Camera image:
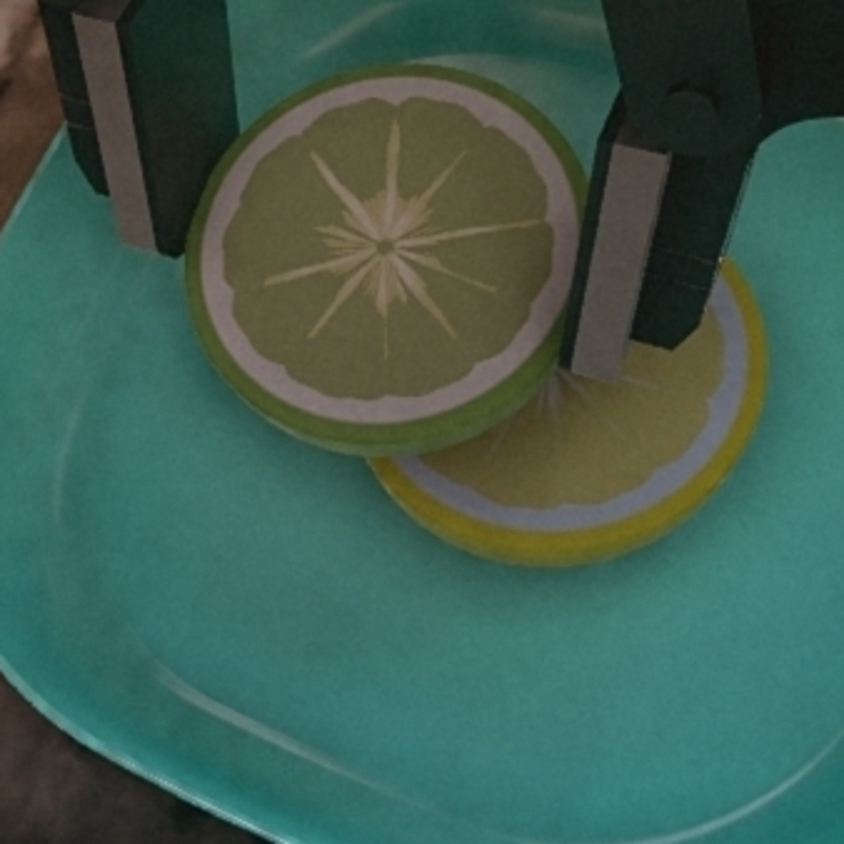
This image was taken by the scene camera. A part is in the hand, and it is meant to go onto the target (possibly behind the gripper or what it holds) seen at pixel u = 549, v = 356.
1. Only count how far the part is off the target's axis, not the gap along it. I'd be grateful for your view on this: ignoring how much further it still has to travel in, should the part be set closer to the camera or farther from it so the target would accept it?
closer

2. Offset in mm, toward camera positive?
-11.0 mm

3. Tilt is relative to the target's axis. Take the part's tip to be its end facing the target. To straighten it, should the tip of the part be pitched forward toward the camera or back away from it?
The tip should be pitched forward toward the camera.

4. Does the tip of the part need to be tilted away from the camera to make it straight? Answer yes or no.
no

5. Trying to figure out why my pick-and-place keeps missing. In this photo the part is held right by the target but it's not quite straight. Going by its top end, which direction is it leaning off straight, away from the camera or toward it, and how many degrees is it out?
Toward the camera, 6°

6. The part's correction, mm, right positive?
18.4 mm

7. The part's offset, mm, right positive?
-18.4 mm

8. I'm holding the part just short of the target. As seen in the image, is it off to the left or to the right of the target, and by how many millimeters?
To the left, 18.4 mm
